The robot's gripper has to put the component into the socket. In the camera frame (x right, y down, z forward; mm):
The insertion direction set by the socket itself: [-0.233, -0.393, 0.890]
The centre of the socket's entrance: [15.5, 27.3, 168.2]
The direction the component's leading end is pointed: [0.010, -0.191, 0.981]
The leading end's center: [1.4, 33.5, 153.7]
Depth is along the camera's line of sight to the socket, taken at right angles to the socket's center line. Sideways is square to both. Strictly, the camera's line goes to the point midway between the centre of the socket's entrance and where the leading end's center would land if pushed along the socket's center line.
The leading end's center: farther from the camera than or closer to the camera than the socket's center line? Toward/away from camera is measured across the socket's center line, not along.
Closer
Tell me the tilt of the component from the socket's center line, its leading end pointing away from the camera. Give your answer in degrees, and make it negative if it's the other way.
17.4
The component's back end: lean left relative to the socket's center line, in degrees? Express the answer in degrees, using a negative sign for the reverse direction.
7.6
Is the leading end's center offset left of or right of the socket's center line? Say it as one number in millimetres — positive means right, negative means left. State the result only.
-15.9
